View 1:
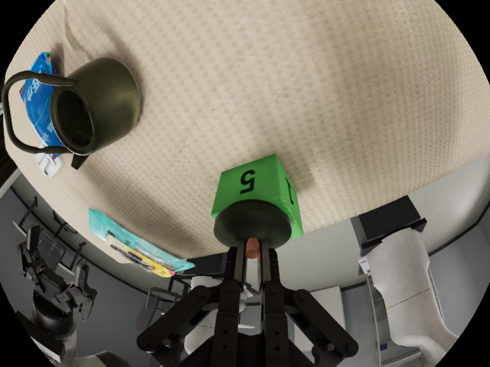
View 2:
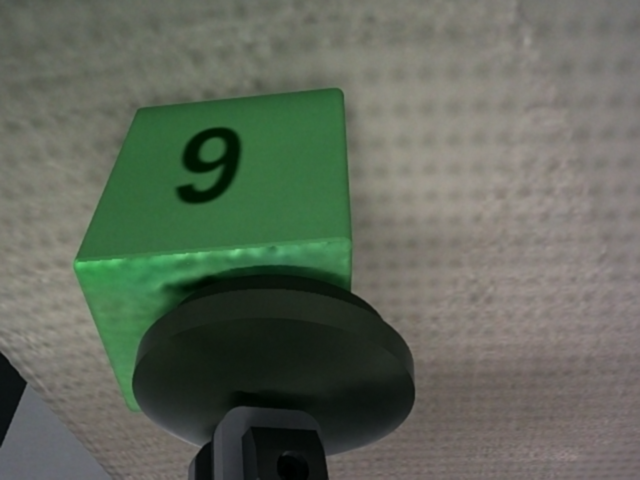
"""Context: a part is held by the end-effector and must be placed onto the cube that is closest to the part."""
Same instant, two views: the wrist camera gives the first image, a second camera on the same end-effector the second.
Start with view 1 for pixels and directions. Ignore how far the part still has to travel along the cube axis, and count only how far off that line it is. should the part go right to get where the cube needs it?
yes
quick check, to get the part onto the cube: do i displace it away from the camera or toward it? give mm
away from the camera, 13 mm
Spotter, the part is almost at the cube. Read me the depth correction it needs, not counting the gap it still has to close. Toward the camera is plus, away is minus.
-13 mm
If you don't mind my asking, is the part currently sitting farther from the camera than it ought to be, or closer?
closer
